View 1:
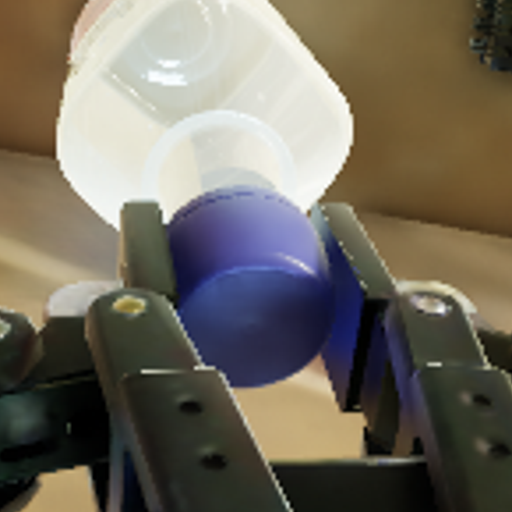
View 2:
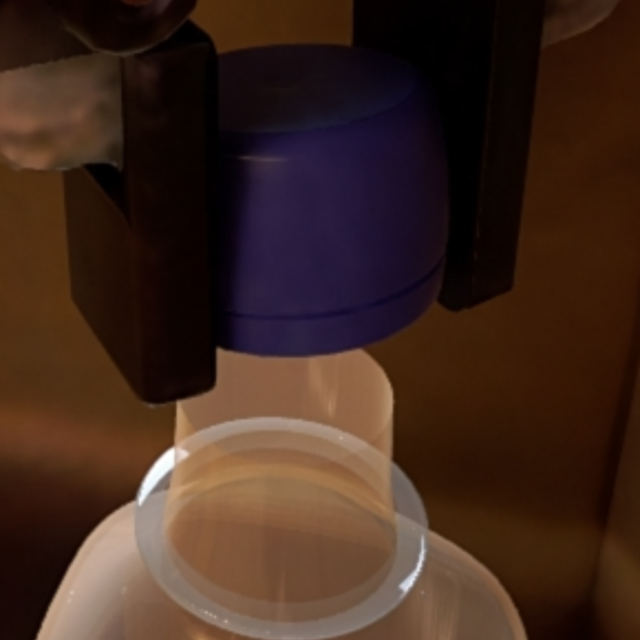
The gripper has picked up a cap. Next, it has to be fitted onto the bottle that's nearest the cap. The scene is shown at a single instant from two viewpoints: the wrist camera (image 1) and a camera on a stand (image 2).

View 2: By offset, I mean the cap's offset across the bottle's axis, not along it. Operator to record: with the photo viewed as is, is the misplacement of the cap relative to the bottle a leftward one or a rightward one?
Rightward

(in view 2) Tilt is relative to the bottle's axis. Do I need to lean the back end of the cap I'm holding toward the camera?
Yes.

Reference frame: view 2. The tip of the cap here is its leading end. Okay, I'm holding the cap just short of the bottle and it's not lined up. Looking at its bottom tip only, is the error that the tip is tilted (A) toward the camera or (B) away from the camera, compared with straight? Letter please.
A

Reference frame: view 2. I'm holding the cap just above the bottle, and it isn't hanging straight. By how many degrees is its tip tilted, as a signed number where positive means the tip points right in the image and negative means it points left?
5°

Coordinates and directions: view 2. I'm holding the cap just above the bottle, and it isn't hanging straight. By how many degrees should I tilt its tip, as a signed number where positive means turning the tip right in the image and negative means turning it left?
-5°

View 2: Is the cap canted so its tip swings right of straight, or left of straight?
Right
